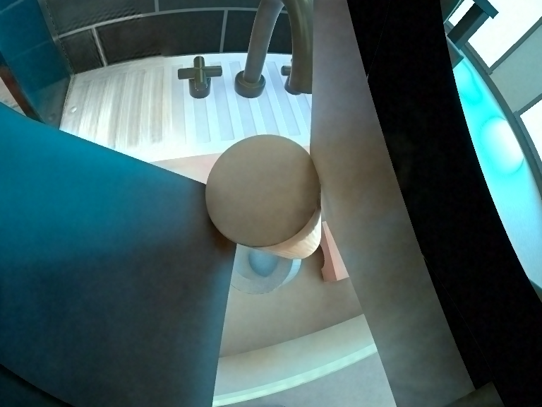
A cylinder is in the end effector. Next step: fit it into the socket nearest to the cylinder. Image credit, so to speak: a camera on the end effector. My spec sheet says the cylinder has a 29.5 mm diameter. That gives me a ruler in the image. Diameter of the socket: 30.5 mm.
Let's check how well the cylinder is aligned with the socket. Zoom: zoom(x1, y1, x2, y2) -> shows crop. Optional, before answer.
zoom(180, 110, 420, 350)
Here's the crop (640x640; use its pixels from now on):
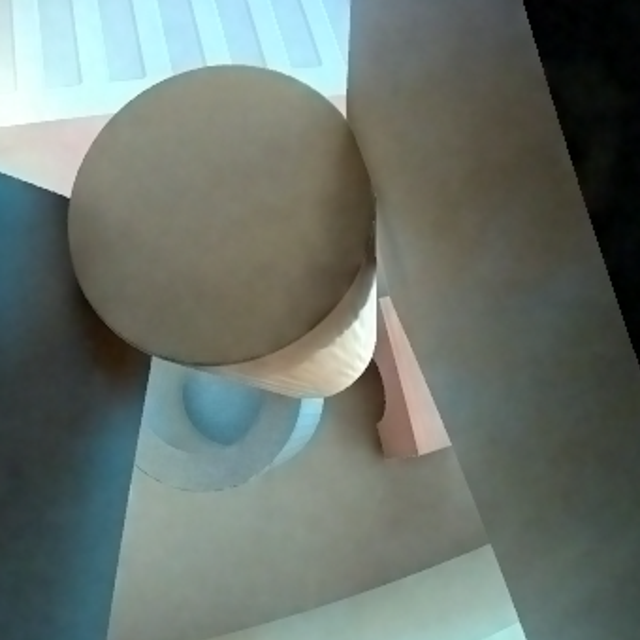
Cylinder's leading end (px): (309, 332)
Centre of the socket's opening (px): (198, 387)
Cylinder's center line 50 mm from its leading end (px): (277, 289)
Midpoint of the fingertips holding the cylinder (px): (238, 226)
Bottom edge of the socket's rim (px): (198, 453)
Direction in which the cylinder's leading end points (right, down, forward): [0.20, 0.25, 0.95]
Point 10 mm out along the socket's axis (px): (187, 385)
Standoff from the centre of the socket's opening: 1.5 mm
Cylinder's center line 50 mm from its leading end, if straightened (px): (278, 292)
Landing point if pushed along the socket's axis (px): (310, 333)
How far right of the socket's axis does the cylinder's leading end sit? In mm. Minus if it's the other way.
25.8
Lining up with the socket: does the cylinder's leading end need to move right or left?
Left
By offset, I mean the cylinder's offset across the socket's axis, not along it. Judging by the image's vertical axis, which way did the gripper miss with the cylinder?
Up
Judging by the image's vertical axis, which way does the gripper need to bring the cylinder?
Down
